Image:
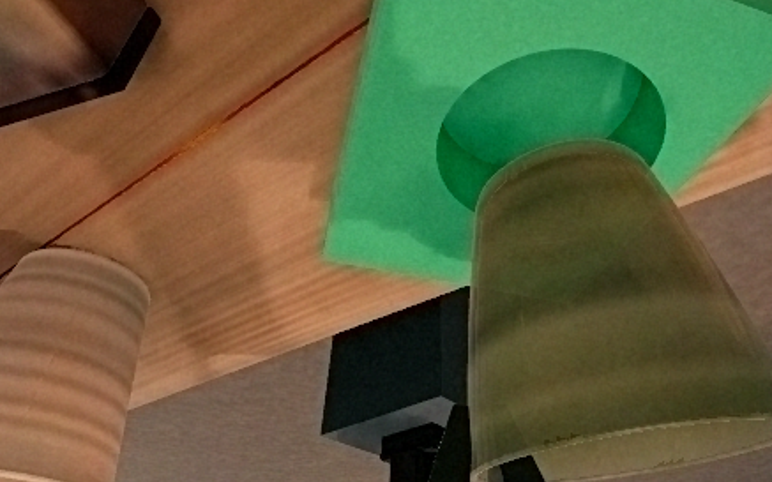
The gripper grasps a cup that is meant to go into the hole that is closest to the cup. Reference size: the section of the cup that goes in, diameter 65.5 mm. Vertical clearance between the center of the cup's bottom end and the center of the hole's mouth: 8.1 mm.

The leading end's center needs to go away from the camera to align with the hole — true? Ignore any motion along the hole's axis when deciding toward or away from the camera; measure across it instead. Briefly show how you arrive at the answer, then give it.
Leading end at x=558, y=194, hole at x=547, y=152
Gap along the axis ≈ 8.1 mm
Pushed straight in, it lands at x=555, y=176
Its miss has a component of 25.1 px away from the camera
Scale that way ≈ 2.28 px/mm
Offset = 25.1 / 2.28 = 11.0 mm
Answer: No

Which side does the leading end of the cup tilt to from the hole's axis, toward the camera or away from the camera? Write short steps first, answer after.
Leading end at x=558, y=194
50 mm back along its center line: x=597, y=339
If it were straight, that would be at x=583, y=330
The difference has a component of 13.6 px away from the camera
At about 1.75 px/mm, that's 13.6 / 1.75 = 7.8 mm
Its rear end leans asin(7.8 / 50) = 9° that way, so its leading end points toward the camera
Answer: Toward

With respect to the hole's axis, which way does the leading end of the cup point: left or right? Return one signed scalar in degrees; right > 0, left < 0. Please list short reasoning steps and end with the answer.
Leading end at x=558, y=194
50 mm back along its center line: x=597, y=339
If it were straight, that would be at x=583, y=330
The difference has a component of 12.1 px right
At about 3.81 px/mm, that's 12.1 / 3.81 = 3.2 mm
Its rear end leans asin(3.2 / 50) = 4° that way, so its leading end points left
Answer: -4

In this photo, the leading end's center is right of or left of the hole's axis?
Right

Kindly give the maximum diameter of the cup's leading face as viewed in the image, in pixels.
172

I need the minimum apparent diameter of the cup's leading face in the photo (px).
94

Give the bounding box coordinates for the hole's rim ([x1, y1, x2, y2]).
[436, 48, 665, 226]

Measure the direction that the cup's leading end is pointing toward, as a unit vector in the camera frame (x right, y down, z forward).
[-0.11, -0.88, 0.46]

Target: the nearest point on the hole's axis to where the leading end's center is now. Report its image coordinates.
x=551, y=170
